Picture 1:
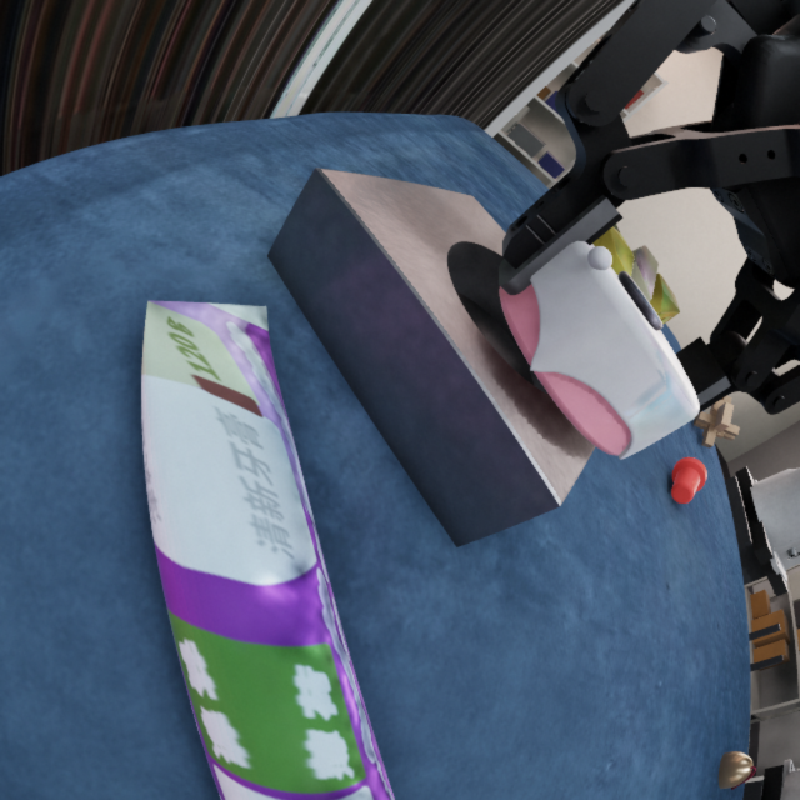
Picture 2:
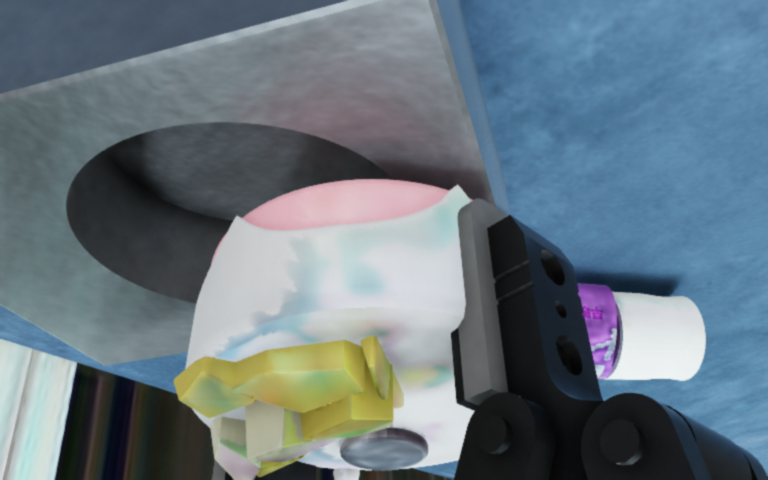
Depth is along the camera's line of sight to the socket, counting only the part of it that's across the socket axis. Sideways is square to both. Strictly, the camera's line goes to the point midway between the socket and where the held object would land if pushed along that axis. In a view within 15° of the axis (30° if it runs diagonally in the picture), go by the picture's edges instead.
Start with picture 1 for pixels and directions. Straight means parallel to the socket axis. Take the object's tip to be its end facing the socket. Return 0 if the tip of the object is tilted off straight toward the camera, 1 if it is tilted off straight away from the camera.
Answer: 0
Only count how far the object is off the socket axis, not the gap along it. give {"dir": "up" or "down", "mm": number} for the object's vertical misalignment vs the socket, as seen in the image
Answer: {"dir": "down", "mm": 22.1}
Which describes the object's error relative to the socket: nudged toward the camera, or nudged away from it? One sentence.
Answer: It's nudged toward the camera.
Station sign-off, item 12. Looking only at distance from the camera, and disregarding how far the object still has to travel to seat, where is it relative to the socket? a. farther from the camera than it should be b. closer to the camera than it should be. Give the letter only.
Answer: b
